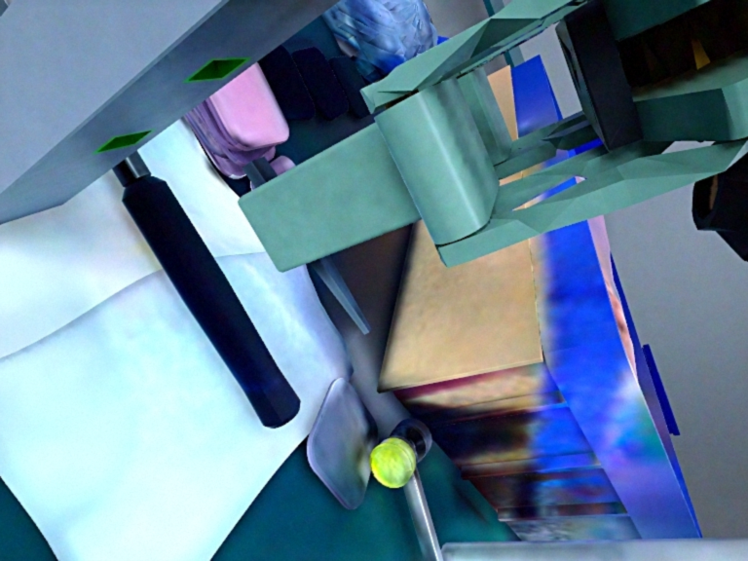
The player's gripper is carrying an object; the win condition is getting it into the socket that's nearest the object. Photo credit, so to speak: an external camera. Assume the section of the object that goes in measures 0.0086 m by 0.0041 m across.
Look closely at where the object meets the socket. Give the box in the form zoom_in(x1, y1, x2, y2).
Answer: zoom_in(150, 30, 320, 200)
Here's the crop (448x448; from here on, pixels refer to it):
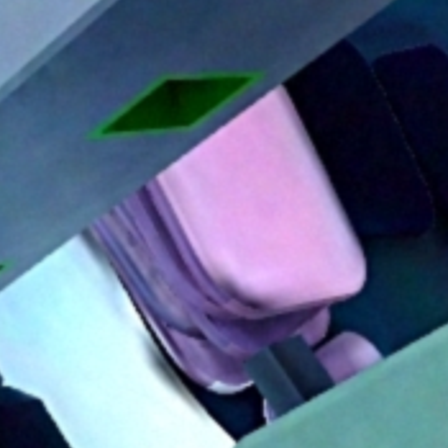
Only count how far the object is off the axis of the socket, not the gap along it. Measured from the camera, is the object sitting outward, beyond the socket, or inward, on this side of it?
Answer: Outward
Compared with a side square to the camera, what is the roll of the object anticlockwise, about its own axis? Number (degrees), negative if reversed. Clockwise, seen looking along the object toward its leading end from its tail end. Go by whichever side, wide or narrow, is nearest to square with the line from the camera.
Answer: 28.3
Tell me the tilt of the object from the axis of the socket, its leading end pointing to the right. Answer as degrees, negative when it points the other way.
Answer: -5.2
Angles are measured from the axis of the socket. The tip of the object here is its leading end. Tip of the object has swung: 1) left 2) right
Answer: 1
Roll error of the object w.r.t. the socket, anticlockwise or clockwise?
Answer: clockwise
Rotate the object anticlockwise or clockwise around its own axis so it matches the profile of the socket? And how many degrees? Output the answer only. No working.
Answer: 6.9° anticlockwise
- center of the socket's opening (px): x=179, y=104
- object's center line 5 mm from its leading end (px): x=298, y=388
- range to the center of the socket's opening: 13.9 cm
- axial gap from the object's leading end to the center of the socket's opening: 24.5 mm
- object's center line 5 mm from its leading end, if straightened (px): x=295, y=390
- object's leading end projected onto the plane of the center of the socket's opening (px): x=148, y=128
